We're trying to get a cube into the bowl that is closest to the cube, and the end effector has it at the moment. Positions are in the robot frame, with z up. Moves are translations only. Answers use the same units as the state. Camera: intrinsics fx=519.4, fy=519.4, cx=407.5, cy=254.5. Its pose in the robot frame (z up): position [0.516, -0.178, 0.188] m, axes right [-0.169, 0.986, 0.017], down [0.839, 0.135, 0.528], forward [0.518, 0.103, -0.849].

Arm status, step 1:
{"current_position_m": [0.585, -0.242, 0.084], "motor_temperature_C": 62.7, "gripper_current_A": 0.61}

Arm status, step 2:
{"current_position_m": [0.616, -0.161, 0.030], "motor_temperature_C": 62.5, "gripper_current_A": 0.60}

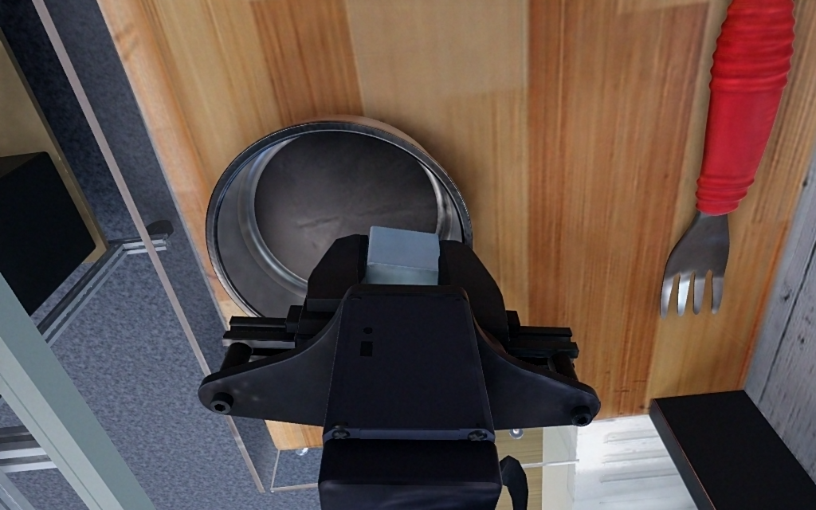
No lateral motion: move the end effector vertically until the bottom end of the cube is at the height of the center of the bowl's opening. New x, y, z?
[0.616, -0.161, 0.028]
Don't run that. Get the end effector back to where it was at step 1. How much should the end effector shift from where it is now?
[-0.031, -0.081, 0.054]
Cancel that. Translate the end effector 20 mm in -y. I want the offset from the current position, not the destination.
[0.000, -0.020, 0.000]
